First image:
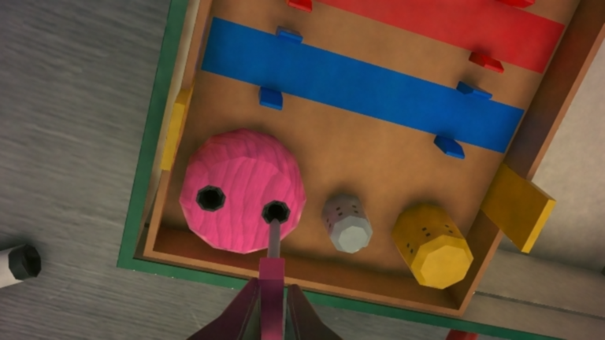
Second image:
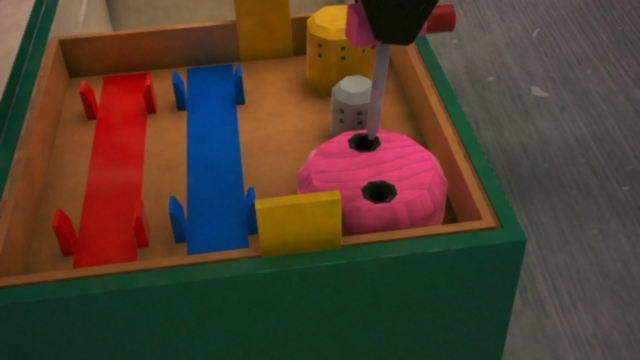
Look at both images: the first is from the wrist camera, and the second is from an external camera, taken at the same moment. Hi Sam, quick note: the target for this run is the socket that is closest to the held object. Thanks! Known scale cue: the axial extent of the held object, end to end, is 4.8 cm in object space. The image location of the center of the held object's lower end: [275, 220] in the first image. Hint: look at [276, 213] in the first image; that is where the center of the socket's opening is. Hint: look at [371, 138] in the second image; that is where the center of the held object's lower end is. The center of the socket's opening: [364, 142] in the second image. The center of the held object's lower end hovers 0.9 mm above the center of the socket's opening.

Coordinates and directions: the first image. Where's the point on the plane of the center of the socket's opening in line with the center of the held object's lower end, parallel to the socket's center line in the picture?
[275, 218]
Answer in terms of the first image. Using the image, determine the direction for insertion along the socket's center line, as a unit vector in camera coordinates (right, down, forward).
[-0.11, -0.39, 0.91]
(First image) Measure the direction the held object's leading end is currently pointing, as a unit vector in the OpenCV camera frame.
[-0.02, -0.44, 0.90]
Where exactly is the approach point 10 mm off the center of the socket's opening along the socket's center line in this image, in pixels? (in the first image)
[277, 226]
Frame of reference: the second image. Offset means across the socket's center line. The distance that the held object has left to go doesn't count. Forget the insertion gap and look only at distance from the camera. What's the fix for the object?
Move it toward the camera.
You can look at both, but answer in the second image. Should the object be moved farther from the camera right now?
No
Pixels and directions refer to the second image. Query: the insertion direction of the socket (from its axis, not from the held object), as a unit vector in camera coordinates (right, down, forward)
[0.03, 0.76, 0.65]
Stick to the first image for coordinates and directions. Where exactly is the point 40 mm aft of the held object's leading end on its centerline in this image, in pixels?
[271, 292]
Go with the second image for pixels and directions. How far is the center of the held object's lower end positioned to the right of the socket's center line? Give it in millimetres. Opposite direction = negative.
2.2
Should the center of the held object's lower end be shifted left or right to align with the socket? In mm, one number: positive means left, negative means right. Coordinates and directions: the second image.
2.2
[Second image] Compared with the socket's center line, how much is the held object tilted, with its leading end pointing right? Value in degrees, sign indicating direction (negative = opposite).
-5.1
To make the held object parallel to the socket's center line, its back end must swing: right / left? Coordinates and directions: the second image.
left
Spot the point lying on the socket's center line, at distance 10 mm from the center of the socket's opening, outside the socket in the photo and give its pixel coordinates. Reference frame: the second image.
[364, 116]
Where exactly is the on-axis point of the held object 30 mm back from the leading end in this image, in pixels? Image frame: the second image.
[382, 59]
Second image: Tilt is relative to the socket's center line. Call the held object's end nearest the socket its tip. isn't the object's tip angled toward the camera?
no
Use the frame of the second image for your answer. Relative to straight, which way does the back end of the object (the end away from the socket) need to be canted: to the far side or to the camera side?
Far side
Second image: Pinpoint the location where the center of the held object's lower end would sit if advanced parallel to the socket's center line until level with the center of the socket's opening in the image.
[371, 140]
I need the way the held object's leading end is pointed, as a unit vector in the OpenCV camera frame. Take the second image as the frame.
[-0.05, 0.72, 0.69]
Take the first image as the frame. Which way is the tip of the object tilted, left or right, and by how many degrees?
Right, 5.6 degrees
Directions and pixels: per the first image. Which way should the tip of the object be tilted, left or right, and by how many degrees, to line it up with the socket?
Left, 5.6 degrees
